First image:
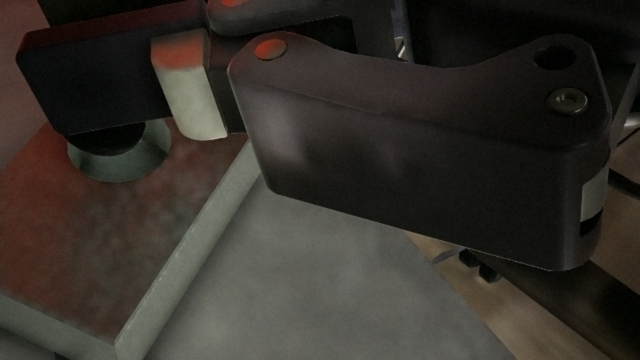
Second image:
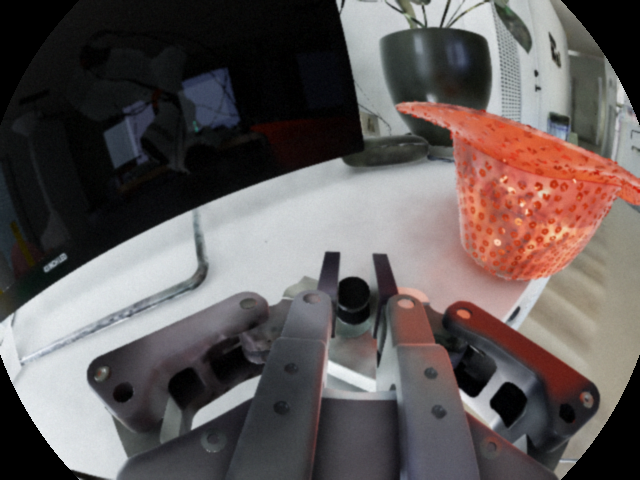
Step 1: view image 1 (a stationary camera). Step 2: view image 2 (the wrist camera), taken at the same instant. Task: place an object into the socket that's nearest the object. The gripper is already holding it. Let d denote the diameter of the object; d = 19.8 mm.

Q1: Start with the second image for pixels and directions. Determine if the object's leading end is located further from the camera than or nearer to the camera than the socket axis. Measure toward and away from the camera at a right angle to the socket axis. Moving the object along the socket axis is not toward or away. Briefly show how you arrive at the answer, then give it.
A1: The second image: lower end at [353, 308], socket at [350, 318]
The first image: lower end at [99, 124], socket at [119, 142]
Let g be the gap along the axis, d the offset away from the second image's camera, and s the offset to the right in the second image
s ≈ 2.5 mm
In the second image it looks 5.4 mm out along the axis: 0.59 g + 0.81 d - 0.01 s = 5.4
In the first image it looks -3.6 mm across the axis (right is positive): -0.99 d + 0.12 s = -3.6
Solving: g = 3.8 mm, d = 3.9 mm
So: Further
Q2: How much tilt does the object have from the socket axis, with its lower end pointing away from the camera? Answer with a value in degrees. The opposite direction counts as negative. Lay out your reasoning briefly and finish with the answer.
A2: If it were straight, the object would be seen about 38° from end-on
It's seen about 19° from end-on
Its rear end leans 38 - 19 = 19° nearer to the camera, so its lower end points further from the camera
So: 19
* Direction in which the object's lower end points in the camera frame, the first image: [-0.39, 0.61, 0.69]
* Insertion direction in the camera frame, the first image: [-0.08, 0.60, 0.79]
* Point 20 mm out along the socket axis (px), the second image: [346, 294]
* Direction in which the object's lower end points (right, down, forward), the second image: [0.15, 0.59, 0.79]
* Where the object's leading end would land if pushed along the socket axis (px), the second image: [354, 312]
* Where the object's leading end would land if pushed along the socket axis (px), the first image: [102, 135]
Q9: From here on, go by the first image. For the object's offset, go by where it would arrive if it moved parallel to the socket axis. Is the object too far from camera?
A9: Yes
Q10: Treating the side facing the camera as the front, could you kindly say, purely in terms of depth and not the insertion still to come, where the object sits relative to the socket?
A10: Behind it
